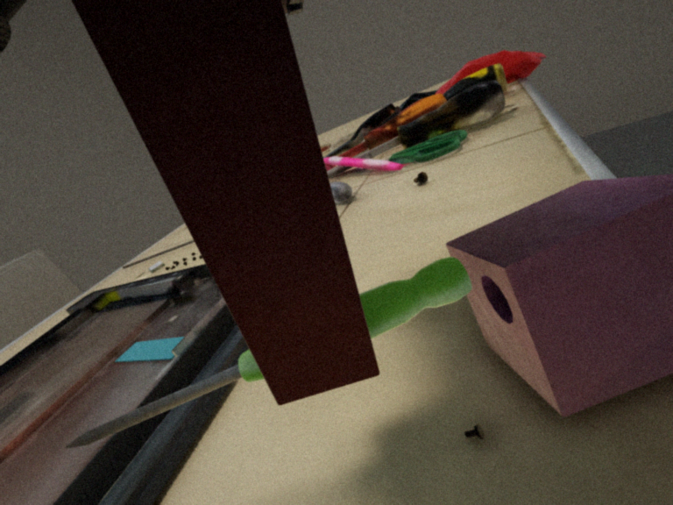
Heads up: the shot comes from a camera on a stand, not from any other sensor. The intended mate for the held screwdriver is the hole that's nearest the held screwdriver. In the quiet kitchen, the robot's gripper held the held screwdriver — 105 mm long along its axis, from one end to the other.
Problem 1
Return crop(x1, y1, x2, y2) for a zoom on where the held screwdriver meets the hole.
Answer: crop(290, 120, 530, 360)
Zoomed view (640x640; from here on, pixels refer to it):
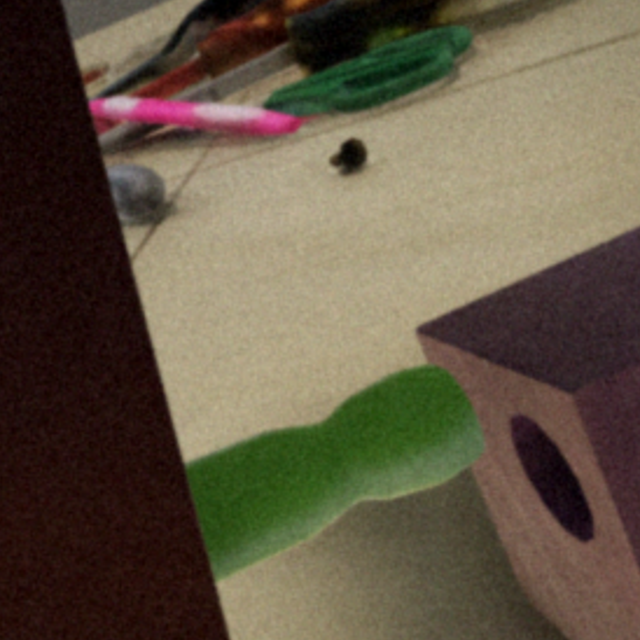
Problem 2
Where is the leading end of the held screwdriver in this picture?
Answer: (460, 408)
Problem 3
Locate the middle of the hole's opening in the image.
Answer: (549, 476)
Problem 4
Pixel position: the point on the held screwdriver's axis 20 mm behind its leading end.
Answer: (247, 502)
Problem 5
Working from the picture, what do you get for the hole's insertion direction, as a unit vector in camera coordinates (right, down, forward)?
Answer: [0.91, -0.42, -0.06]
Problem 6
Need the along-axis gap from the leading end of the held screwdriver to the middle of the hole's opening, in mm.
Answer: 6 mm
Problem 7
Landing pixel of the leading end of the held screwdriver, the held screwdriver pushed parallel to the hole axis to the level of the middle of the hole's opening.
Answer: (523, 380)
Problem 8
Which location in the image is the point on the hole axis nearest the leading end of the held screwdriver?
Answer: (490, 502)
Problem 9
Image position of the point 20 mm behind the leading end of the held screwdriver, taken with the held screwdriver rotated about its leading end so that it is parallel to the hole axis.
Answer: (247, 502)
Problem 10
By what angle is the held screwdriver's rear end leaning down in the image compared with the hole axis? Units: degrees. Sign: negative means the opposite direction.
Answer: 0
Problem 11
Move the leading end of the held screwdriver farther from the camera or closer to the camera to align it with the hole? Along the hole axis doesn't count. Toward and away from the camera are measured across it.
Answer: Farther
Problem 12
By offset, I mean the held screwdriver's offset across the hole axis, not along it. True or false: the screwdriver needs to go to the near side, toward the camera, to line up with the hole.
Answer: False
